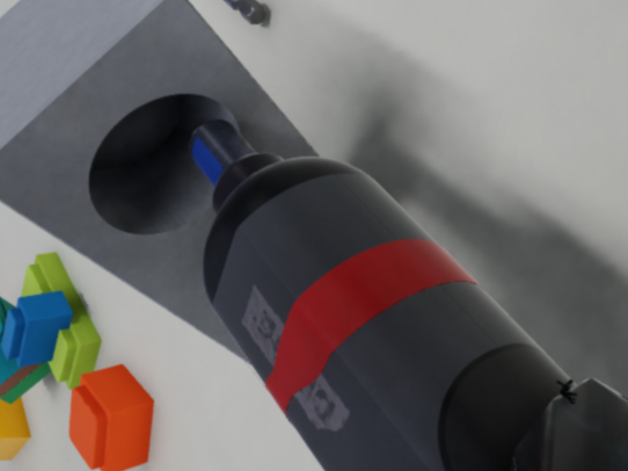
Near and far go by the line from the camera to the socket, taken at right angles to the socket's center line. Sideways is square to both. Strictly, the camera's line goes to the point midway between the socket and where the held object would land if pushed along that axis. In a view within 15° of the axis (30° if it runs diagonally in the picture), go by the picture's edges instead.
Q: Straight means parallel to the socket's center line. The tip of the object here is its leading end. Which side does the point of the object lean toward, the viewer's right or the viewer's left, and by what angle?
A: The viewer's right, 3°

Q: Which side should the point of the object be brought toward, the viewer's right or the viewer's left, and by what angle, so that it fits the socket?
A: The viewer's left, 3°

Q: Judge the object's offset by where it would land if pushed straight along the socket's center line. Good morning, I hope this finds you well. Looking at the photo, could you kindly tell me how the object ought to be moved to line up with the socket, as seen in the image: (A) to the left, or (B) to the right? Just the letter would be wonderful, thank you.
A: A

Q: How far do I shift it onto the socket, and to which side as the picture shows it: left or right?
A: 10 mm to the left

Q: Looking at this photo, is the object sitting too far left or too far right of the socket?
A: It's sitting too far right.

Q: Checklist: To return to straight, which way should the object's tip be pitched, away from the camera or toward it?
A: The tip should be pitched 4° away from the camera.

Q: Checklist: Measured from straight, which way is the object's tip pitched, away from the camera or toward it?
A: The tip is pitched 4° toward the camera.

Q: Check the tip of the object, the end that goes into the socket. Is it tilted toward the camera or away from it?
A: Toward the camera
